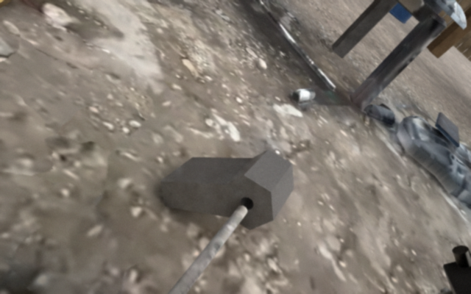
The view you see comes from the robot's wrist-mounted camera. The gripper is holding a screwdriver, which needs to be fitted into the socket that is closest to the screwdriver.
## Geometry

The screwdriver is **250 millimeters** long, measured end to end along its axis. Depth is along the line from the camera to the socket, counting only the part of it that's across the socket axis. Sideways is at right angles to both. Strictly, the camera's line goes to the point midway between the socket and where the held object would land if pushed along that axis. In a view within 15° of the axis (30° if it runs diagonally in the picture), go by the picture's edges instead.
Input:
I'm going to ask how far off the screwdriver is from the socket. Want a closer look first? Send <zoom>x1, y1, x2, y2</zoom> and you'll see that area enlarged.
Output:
<zoom>190, 160, 290, 260</zoom>
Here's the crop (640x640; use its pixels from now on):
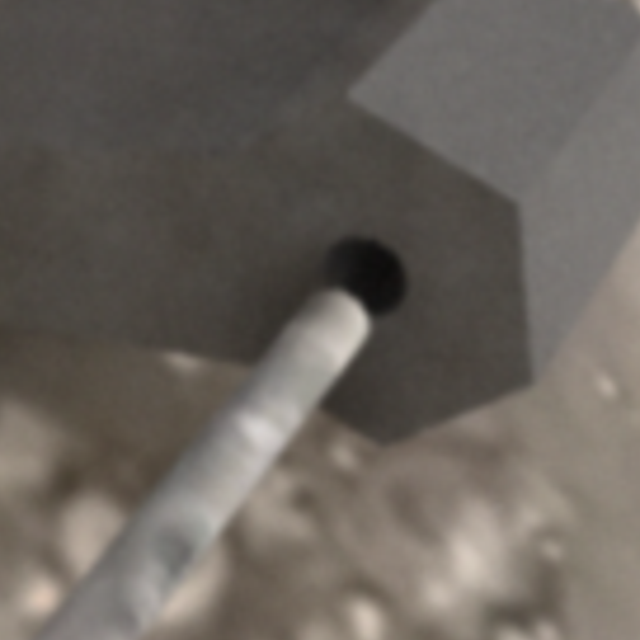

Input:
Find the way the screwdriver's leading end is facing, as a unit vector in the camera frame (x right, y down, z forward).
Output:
[0.39, -0.33, 0.86]

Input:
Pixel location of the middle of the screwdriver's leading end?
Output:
(337, 319)

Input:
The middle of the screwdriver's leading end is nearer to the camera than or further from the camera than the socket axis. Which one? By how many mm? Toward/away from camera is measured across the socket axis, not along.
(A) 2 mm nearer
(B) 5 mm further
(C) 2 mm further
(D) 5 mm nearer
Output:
B

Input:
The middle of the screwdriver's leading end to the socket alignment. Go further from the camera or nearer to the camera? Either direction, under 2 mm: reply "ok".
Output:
Nearer

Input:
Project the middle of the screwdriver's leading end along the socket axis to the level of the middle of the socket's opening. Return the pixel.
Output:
(347, 307)

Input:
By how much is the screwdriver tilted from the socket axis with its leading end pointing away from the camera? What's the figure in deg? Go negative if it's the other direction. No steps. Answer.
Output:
0

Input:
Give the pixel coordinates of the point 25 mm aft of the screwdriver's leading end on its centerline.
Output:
(253, 422)

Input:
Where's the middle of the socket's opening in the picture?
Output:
(364, 276)

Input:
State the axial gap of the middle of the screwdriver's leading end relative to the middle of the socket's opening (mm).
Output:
3

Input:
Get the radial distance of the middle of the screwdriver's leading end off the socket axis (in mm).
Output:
5
